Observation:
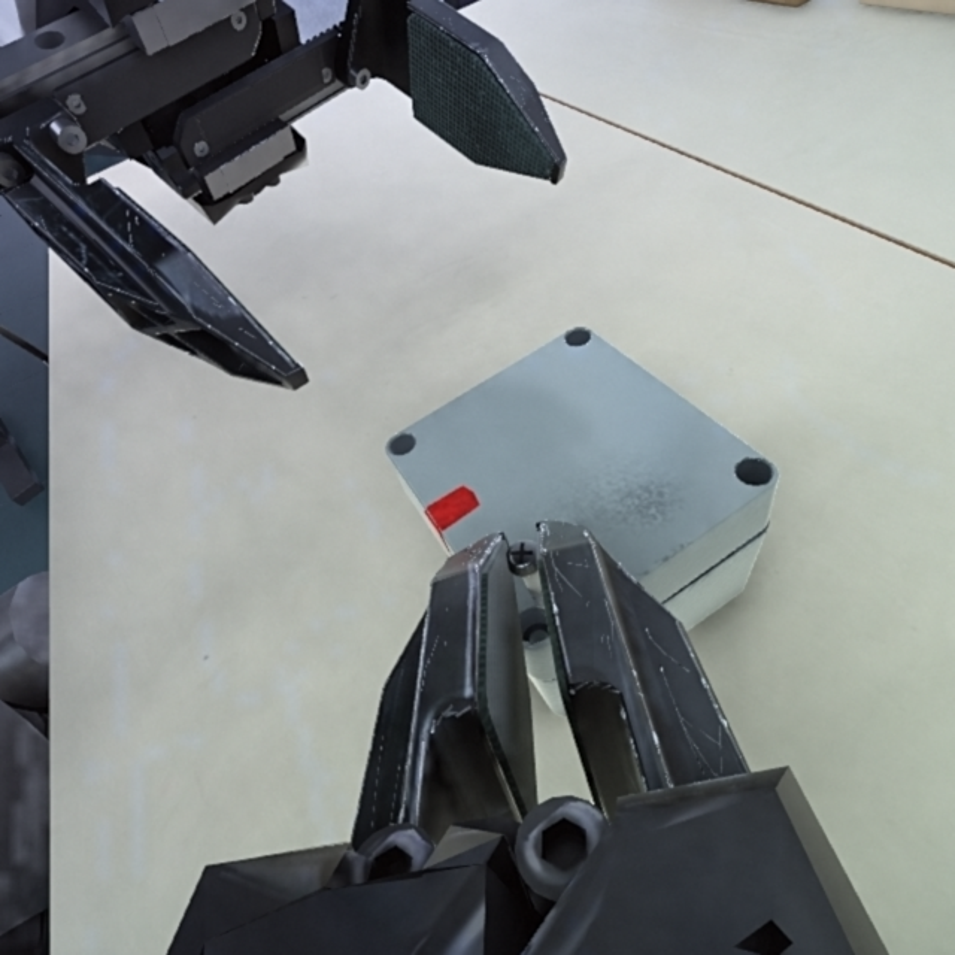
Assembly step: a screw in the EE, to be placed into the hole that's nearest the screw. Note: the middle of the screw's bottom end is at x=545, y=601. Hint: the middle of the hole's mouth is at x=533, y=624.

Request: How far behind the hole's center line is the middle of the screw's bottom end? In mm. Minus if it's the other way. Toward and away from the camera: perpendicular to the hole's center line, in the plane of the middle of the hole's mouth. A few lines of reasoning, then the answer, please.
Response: Bottom at x=545, y=601, hole at x=533, y=624
Gap along the axis ≈ 2.4 mm
Pushed straight in, it lands at x=546, y=605
Its miss has a component of 13.4 px away from the viewer
Scale that way ≈ 4.33 px/mm
Offset = 13.4 / 4.33 = 3.1 mm
=> 3.1
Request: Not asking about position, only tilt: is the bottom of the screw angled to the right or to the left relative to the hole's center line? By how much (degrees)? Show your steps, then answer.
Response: Bottom at x=545, y=601
20 mm back along its center line: x=526, y=562
If it were straight, that would be at x=531, y=557
The difference has a component of 6.3 px to the left
At about 5.29 px/mm, that's 6.3 / 5.29 = 1.2 mm
Its upper end leans asin(1.2 / 20) = 3° that way, so its bottom points to the right
=> Right, 3°
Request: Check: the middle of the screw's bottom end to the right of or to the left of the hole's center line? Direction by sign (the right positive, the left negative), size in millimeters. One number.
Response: 4.0
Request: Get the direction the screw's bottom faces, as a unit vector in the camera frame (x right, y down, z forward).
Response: [0.27, 0.54, 0.79]
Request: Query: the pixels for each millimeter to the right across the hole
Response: 4.6
